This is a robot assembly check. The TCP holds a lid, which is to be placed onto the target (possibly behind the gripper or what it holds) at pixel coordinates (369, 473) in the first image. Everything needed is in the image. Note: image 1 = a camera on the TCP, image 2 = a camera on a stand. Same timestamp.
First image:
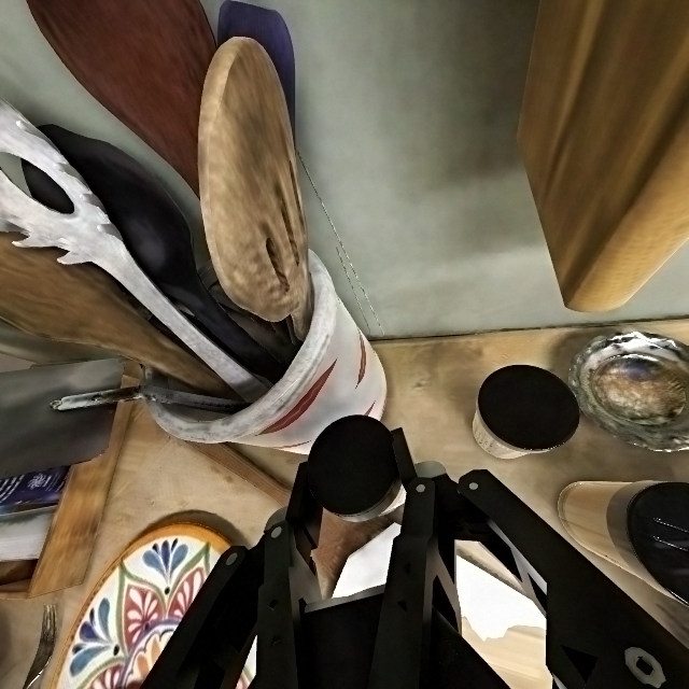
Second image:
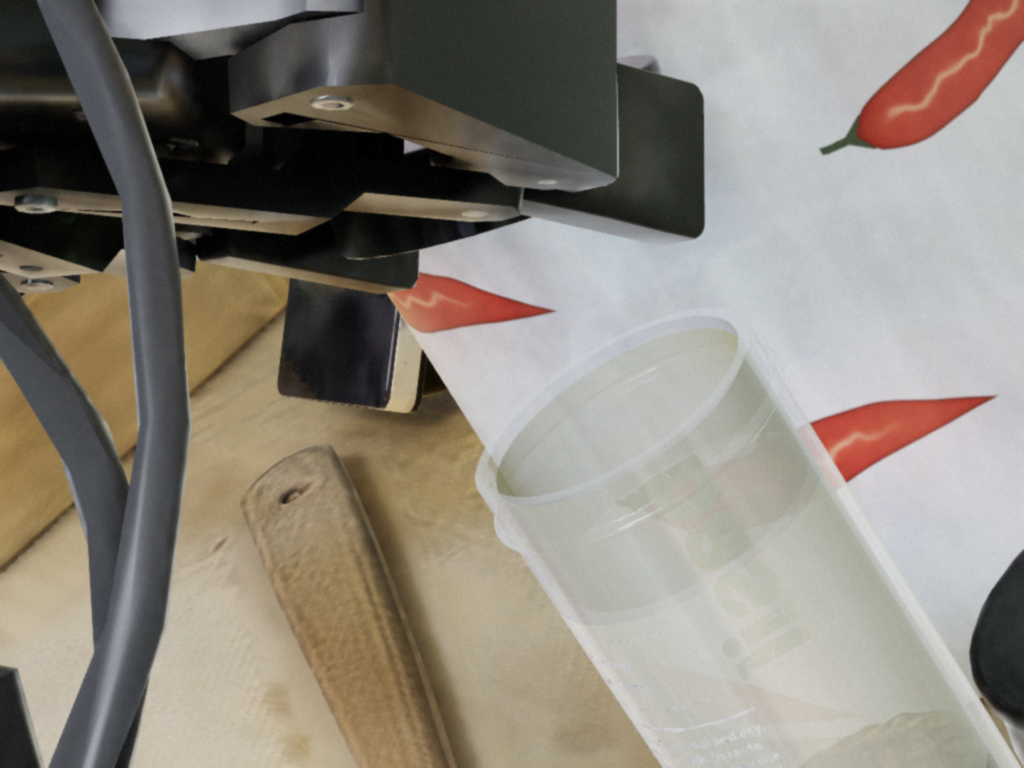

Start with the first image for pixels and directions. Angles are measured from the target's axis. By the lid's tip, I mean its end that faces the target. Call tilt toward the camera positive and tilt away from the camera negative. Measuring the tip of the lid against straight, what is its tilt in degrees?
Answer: +4°
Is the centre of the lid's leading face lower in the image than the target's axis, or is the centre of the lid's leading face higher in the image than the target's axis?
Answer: higher
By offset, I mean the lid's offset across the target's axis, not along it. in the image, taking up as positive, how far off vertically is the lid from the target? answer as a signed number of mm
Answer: +3.1 mm
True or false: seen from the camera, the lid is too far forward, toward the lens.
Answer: True
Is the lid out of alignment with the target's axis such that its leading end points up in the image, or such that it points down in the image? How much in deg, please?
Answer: 17 degrees down
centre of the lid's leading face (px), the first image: [358, 467]
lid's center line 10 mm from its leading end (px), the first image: [351, 460]
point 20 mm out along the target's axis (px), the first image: [360, 473]
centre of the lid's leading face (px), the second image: [512, 198]
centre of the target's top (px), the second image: [611, 404]
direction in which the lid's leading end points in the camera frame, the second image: [0.31, 0.93, 0.18]
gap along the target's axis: 35.0 mm
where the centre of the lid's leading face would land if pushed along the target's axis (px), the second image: [636, 393]
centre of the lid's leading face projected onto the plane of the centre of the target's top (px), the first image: [374, 469]
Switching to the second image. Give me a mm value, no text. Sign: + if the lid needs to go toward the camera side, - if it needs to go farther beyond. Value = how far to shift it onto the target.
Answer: -1.6
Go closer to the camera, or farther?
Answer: Farther.
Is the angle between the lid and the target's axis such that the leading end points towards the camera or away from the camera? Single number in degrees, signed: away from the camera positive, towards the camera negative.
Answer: -10
